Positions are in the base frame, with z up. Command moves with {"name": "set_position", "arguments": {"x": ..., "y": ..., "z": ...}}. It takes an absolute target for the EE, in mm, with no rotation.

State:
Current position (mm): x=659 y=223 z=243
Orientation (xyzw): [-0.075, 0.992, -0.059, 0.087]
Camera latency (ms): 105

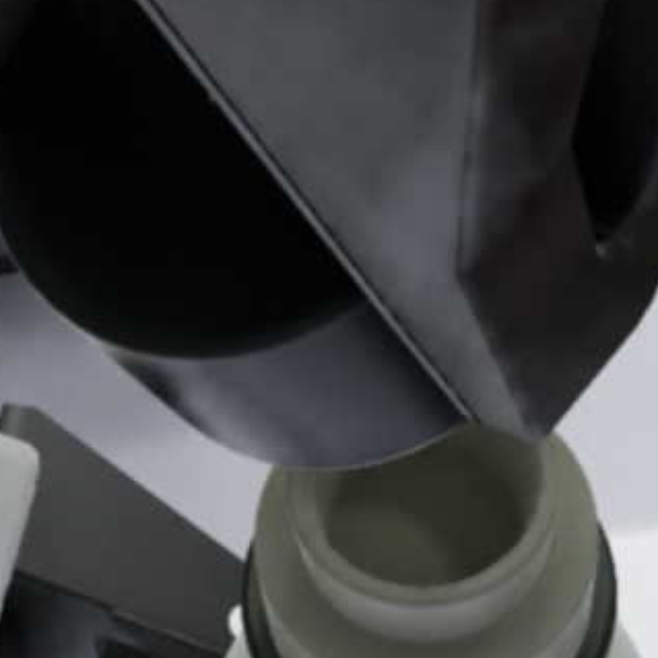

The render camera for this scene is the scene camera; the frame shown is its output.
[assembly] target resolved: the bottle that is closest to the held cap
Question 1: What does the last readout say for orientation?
[-0.075, 0.992, -0.059, 0.087]
